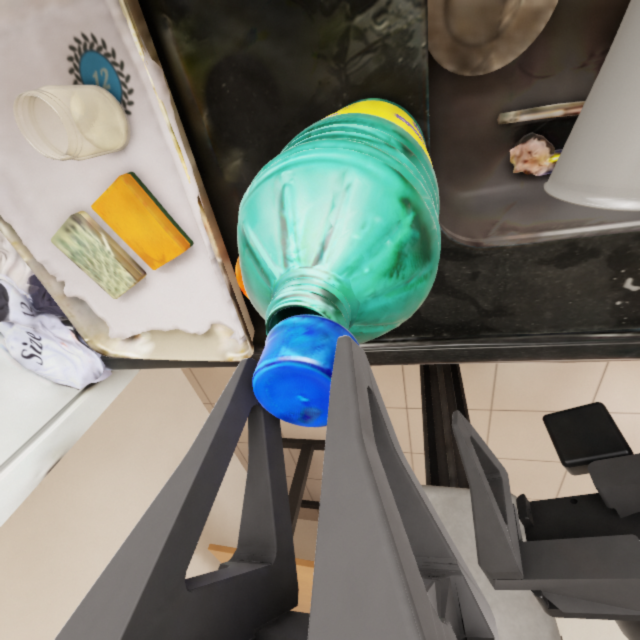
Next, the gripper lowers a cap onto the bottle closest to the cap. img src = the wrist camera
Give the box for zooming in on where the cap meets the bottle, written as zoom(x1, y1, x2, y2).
zoom(220, 290, 380, 450)
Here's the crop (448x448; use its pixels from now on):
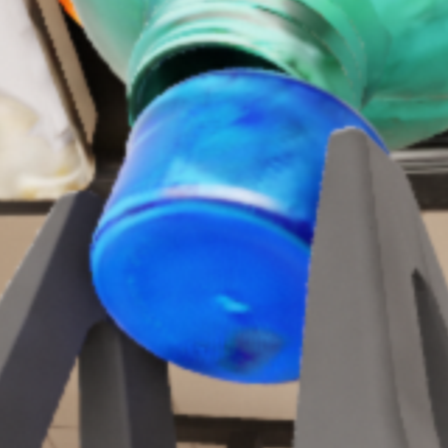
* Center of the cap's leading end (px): (263, 176)
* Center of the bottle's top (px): (229, 129)
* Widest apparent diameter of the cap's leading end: 273 px
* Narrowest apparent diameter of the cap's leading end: 197 px
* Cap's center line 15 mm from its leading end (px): (236, 265)
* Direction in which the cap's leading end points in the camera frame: [0.19, -0.59, 0.78]
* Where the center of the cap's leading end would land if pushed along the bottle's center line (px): (265, 167)
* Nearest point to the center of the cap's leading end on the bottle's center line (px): (225, 137)
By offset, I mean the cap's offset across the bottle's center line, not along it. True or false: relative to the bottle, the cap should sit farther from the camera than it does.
False
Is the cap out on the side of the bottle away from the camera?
Yes
